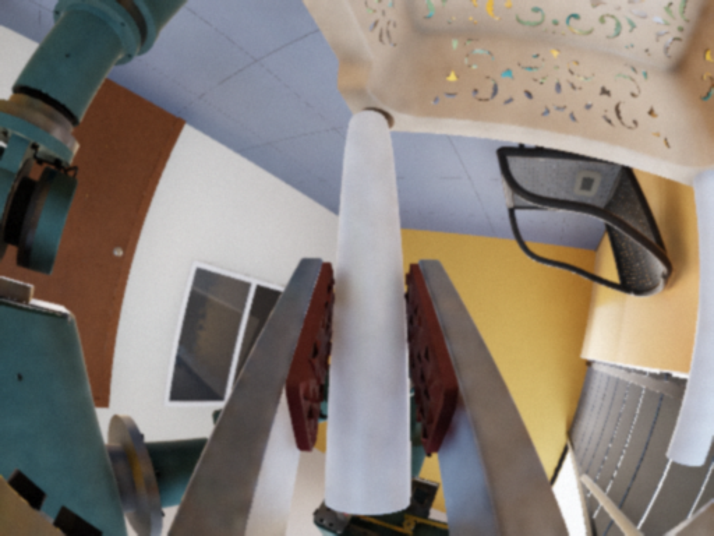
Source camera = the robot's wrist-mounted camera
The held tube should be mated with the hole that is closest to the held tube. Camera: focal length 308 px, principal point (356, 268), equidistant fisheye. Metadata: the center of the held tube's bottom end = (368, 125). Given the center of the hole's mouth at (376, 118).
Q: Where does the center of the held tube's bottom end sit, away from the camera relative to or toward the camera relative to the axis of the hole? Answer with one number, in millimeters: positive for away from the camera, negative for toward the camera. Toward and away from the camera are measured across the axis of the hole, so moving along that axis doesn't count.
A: -10
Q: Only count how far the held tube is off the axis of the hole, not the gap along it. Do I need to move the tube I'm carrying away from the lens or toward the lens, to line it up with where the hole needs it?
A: I need to move it away from the lens.
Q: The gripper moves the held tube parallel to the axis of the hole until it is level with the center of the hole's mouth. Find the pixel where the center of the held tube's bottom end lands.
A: (375, 104)
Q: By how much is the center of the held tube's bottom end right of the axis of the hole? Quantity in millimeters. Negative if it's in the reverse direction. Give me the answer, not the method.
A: -2
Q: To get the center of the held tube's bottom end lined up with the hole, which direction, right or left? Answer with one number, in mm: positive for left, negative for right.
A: -2
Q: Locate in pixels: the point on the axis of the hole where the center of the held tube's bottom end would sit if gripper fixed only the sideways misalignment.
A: (369, 140)
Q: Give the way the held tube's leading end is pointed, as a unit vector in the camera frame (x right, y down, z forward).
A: [0.02, -0.87, 0.49]
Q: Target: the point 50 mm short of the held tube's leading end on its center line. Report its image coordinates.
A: (369, 227)
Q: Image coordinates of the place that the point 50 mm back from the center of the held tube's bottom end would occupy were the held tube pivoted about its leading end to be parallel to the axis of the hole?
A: (332, 247)
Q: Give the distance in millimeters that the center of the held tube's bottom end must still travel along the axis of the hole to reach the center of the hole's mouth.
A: 11 mm
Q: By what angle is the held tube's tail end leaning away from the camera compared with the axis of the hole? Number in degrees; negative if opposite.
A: -24
